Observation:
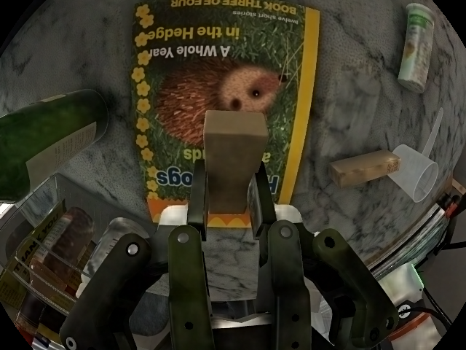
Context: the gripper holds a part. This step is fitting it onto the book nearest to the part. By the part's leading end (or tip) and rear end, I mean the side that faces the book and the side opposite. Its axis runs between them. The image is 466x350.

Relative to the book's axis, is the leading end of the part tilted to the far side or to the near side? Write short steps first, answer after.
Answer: If it were straight, the part would be seen about 26° from end-on
It's seen about 51° from end-on
Its rear end leans 51 - 26 = 25° to the far side, so its leading end points to the near side
Answer: Near side

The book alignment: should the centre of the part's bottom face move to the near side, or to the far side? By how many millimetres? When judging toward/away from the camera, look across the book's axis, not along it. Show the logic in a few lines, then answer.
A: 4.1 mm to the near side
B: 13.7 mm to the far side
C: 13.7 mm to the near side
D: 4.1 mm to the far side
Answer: Leading end at (229, 164), book at (220, 127)
Gap along the axis ≈ 30.0 mm
Pushed straight on, it lands at (229, 145)
Its miss has a component of 18.2 px to the far side
Scale that way ≈ 1.33 px/mm
Offset = 18.2 / 1.33 = 13.7 mm
Answer: C

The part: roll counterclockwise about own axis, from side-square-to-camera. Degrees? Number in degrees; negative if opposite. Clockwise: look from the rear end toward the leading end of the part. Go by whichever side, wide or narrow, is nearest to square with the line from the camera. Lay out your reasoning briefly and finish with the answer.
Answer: Across its leading end, its midline runs from (207, 163) to (251, 164)
Square to the camera, that would run from (207, 165) to (251, 163)
So it's rolled about 5° clockwise
Answer: -5

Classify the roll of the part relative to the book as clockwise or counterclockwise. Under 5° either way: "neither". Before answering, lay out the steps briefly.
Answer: Across its leading end, its midline runs from (207, 163) to (251, 164)
Matched to the book, that would run from (207, 163) to (251, 164)
So it's rolled about 0°
Answer: neither
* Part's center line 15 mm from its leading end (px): (230, 186)
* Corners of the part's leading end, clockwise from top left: (205, 109), (263, 111), (243, 195), (209, 195)
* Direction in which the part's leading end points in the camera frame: [-0.04, -0.81, 0.58]
